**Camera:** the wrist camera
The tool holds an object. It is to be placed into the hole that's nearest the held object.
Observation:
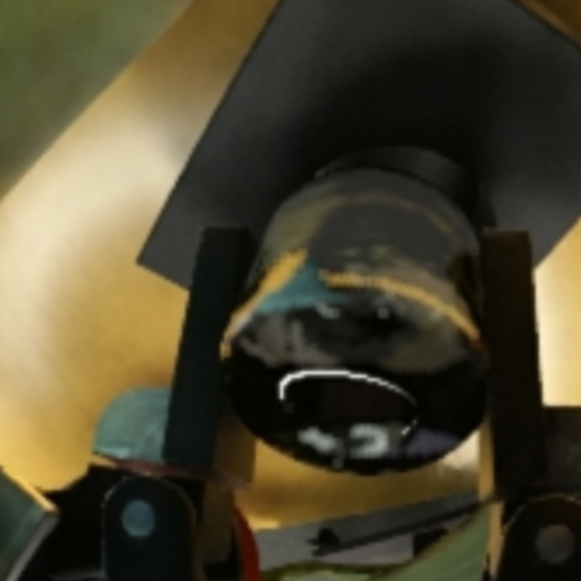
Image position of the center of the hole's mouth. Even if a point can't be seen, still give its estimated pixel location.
[393, 242]
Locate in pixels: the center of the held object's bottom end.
[372, 257]
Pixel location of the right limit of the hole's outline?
[498, 237]
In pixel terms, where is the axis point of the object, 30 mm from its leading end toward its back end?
[358, 381]
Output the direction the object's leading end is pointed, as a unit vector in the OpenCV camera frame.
[0.05, -0.44, 0.90]
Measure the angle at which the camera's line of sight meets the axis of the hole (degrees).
34.0°
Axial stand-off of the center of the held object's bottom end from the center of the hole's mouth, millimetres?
4.8 mm
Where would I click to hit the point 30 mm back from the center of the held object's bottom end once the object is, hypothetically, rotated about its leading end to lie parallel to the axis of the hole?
[373, 382]
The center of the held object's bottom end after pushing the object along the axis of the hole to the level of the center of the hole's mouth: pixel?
[372, 242]
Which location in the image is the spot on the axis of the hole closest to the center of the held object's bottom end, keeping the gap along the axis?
[394, 257]
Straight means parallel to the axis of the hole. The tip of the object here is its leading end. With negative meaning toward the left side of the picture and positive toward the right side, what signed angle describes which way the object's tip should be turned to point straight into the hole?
-4.0°
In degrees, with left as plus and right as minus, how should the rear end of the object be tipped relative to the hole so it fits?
-4.0°
